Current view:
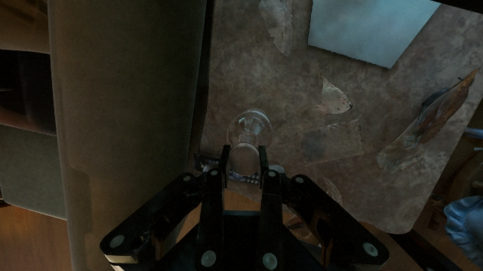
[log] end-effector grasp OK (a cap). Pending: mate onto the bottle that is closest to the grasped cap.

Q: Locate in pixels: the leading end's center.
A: (244, 156)
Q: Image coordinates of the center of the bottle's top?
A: (247, 143)
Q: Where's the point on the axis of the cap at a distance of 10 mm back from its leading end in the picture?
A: (243, 159)
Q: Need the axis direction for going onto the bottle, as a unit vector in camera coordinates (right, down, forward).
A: [0.10, -0.22, 0.97]
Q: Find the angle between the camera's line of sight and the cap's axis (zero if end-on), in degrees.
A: 19.6
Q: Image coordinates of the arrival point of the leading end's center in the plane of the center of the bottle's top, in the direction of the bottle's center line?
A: (246, 146)
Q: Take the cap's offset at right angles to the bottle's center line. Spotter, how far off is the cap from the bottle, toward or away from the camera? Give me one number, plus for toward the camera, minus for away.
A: -4.4 mm
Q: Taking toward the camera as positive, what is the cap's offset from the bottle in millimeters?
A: -4.4 mm
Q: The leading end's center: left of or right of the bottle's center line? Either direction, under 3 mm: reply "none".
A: none
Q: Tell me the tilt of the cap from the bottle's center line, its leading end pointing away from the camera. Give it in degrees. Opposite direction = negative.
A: 1.0
